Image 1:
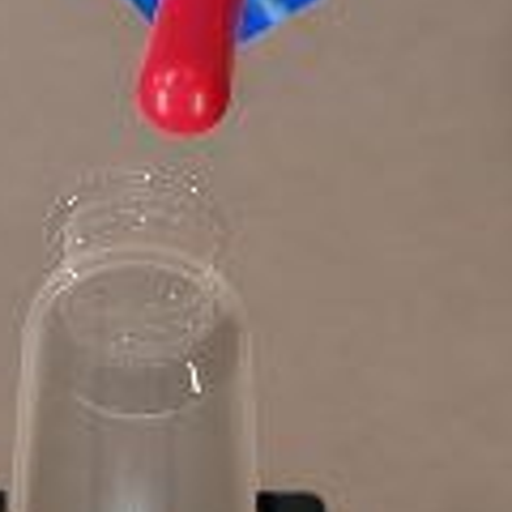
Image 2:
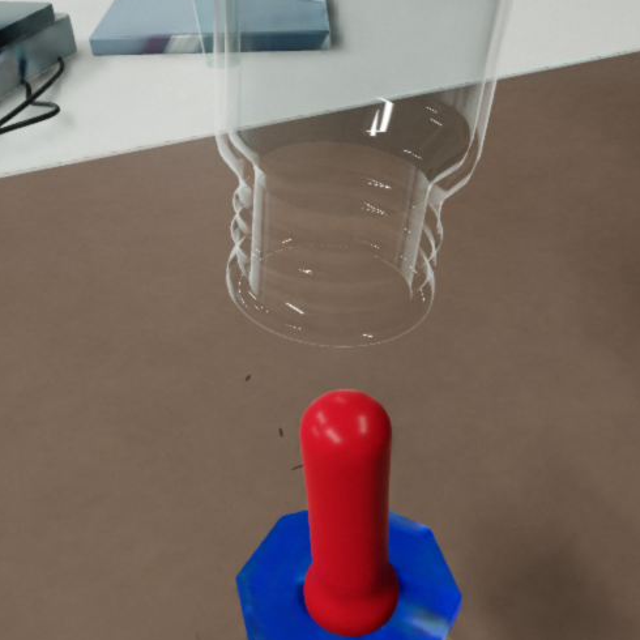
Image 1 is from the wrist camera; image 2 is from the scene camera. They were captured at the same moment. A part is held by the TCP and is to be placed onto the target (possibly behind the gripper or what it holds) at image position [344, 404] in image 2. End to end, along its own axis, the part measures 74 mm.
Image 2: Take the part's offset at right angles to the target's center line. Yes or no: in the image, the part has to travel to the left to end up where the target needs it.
No

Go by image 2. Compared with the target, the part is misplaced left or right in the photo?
Left

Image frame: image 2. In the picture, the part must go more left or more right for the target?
More right

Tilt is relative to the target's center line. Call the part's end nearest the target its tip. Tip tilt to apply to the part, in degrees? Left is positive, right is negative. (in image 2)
-8°

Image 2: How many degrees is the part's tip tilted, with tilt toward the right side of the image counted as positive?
-8°

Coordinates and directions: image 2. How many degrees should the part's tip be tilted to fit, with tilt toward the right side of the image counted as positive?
8°

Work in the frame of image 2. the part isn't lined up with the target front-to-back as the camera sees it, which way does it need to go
back, away from the camera

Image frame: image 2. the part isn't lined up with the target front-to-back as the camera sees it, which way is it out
forward, toward the camera

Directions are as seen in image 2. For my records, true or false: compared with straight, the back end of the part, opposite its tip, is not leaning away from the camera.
False

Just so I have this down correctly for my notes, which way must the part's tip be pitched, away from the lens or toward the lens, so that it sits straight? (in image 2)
Away
